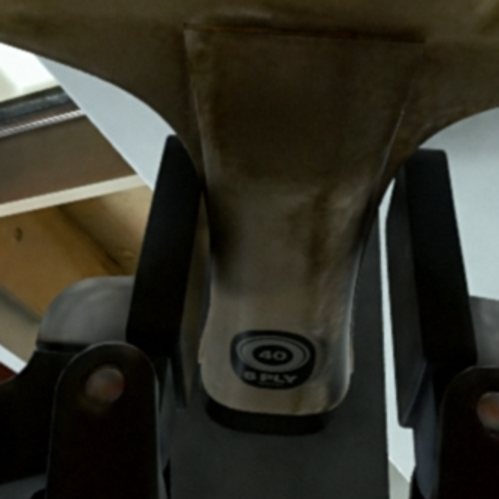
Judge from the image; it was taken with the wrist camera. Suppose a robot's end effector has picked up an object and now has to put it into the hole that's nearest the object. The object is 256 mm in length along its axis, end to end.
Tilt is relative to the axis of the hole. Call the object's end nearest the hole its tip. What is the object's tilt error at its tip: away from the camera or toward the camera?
The tip is off by 2° away from the camera.
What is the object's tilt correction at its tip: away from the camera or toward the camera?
The tip needs 2° toward the camera.
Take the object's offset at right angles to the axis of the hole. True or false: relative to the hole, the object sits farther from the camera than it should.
False
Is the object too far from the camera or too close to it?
Too close to the camera, by 4 mm.
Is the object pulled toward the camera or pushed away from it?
pulled
